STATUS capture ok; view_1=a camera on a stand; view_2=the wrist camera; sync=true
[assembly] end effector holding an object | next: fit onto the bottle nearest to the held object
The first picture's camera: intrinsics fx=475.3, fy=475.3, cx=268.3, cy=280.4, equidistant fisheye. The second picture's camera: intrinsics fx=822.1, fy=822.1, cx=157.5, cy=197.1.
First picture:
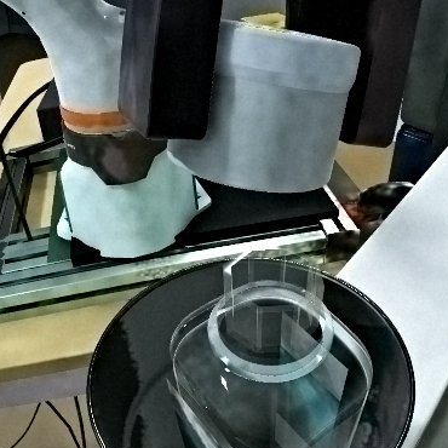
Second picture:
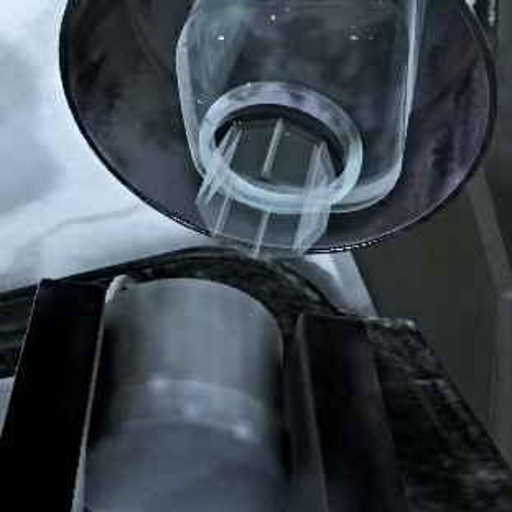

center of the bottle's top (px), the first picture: [272, 275]
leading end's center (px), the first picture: [248, 161]
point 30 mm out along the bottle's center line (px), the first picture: [278, 112]
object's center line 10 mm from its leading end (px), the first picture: [261, 92]
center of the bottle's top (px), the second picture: [259, 217]
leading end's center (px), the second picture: [184, 343]
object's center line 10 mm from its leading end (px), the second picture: [182, 414]
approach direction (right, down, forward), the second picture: [0.29, -0.69, 0.66]
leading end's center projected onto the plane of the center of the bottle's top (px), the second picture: [229, 207]
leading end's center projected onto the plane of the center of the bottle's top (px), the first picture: [249, 281]
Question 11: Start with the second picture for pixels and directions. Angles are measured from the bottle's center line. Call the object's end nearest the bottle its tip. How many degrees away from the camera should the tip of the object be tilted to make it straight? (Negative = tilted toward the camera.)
-7.5°
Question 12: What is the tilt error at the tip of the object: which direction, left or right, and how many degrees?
Left, 13.0°
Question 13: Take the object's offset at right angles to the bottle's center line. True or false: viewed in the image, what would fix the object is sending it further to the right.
True
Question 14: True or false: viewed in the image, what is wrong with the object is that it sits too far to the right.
False
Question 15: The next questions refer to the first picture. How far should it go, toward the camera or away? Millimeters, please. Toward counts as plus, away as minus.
-1.6 mm
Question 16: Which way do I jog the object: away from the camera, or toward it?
away
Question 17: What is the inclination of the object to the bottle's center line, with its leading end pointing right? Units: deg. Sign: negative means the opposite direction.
-9.3
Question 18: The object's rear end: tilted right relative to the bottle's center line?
yes
